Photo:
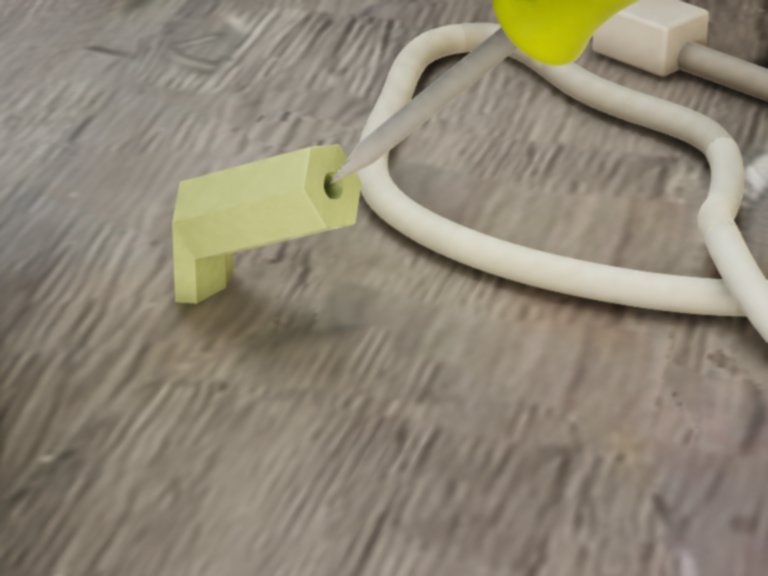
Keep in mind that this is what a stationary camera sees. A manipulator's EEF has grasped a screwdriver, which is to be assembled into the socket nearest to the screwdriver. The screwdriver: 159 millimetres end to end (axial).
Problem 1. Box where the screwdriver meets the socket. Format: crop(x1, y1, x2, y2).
crop(320, 110, 450, 240)
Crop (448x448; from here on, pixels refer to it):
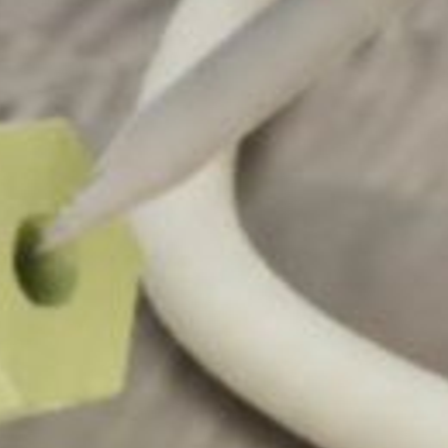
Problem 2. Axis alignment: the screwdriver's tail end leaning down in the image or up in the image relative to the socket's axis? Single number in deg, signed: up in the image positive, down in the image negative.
18
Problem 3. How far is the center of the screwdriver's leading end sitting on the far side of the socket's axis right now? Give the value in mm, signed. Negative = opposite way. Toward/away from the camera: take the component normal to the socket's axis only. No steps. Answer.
-0.2
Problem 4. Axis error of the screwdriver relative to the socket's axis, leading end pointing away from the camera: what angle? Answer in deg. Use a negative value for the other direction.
6
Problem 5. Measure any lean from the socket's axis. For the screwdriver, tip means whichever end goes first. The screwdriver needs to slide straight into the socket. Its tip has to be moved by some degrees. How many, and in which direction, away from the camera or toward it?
6 degrees, toward the camera.
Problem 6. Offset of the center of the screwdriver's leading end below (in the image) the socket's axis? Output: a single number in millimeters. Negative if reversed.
-1.6
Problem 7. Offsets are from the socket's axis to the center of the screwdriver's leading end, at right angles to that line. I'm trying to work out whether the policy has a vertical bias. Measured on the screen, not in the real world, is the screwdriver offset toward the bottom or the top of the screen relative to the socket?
Top
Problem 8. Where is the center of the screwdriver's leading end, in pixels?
(52, 234)
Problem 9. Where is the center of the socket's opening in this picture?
(45, 260)
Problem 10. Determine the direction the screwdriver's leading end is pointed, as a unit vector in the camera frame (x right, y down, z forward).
[-0.60, 0.44, 0.67]
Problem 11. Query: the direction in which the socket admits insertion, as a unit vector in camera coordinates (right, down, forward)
[-0.78, 0.17, 0.61]
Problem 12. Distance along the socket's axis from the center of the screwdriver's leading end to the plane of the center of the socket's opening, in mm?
1.2 mm
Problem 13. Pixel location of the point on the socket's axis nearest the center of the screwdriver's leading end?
(59, 257)
